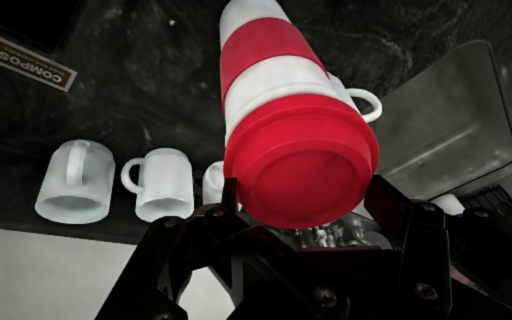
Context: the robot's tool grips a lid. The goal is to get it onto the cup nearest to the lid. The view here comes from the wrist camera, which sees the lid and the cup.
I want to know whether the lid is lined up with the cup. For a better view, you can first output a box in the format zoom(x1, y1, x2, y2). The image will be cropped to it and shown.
zoom(180, 0, 390, 210)
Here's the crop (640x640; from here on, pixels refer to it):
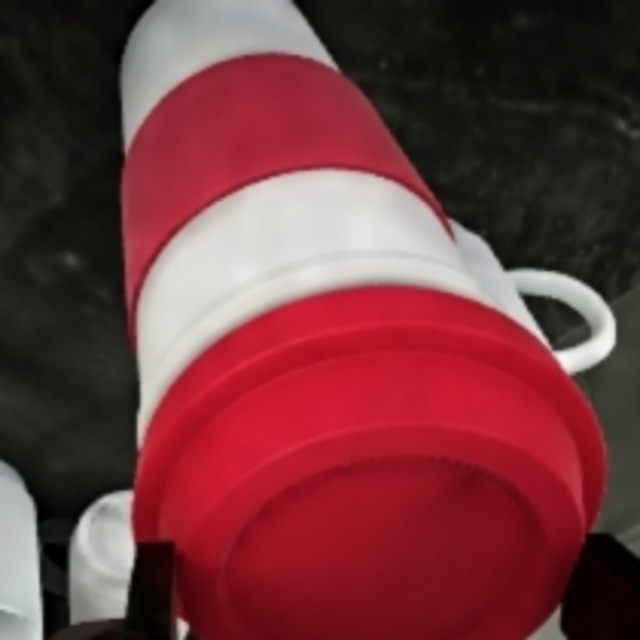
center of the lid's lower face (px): (356, 481)
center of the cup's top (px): (335, 433)
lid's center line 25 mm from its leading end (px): (376, 566)
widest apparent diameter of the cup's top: 400 px
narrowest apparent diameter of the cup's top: 245 px
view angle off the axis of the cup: 52.5°
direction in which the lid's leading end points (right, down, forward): [-0.04, -0.66, 0.75]
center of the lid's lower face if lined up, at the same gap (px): (353, 488)
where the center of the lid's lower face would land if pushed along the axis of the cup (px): (337, 426)
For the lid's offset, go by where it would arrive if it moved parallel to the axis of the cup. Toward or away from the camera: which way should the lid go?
Away from the camera
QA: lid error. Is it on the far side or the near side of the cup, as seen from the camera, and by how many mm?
Near side, 2.1 mm
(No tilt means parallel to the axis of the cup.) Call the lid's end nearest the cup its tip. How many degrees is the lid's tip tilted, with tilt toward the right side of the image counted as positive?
3.5°
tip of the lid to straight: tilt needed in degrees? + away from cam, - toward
-13.6°
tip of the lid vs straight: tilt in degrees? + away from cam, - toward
+13.6°
